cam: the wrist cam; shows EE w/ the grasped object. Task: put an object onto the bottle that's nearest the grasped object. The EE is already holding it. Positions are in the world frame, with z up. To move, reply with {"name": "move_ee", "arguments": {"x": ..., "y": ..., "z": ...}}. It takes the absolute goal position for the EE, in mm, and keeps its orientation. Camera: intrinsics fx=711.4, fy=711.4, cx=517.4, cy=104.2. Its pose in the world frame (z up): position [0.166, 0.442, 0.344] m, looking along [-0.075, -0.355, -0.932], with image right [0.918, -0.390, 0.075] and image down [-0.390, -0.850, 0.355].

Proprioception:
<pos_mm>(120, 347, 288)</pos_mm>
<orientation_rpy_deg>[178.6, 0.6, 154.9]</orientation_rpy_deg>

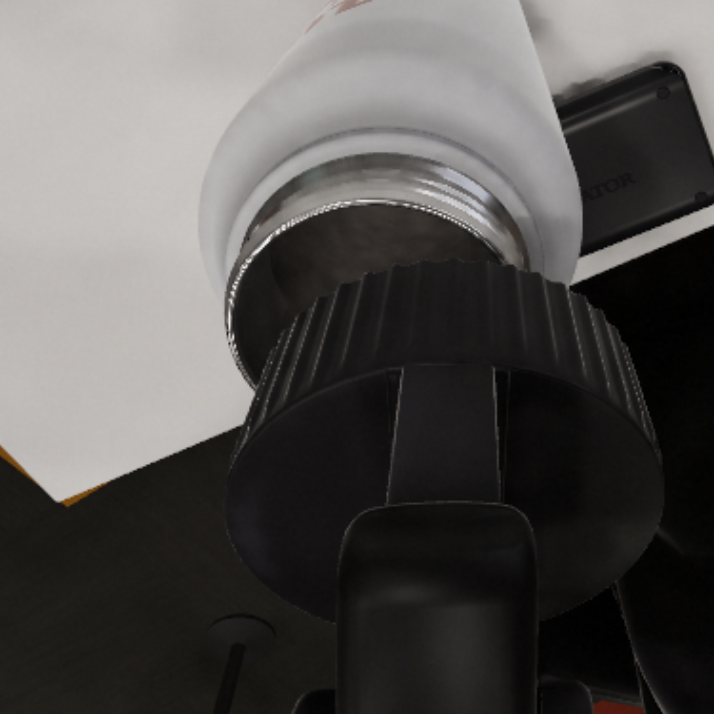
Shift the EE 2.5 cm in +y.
{"name": "move_ee", "arguments": {"x": 120, "y": 372, "z": 288}}
